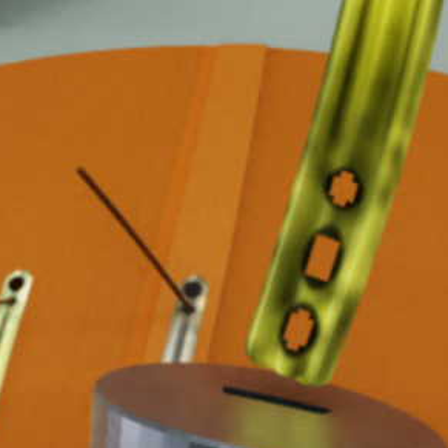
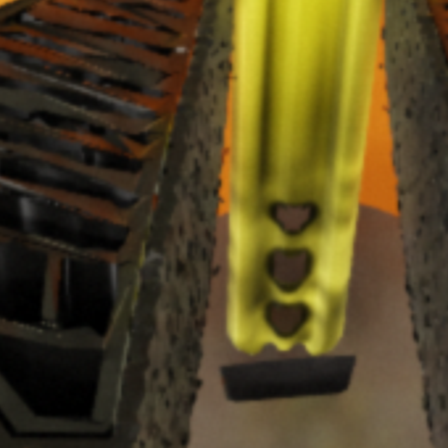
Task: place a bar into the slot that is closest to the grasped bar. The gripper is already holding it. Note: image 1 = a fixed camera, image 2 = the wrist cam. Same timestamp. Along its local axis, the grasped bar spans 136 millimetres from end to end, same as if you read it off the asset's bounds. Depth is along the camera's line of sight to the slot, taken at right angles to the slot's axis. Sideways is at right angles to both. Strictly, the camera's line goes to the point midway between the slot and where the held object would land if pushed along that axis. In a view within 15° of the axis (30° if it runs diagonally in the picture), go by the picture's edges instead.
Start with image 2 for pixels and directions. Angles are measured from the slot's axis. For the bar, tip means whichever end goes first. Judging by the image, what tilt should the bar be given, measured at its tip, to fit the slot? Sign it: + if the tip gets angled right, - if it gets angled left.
10°
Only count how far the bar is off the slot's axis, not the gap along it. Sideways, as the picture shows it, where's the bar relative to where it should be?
Too far right
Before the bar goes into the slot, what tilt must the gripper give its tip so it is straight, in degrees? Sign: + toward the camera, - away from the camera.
+4°
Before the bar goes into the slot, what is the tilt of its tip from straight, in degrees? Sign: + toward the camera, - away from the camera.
-4°
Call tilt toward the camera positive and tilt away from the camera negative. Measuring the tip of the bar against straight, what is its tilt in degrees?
-4°
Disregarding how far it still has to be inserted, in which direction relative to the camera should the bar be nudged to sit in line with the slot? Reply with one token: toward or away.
toward
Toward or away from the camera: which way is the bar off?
Away from the camera
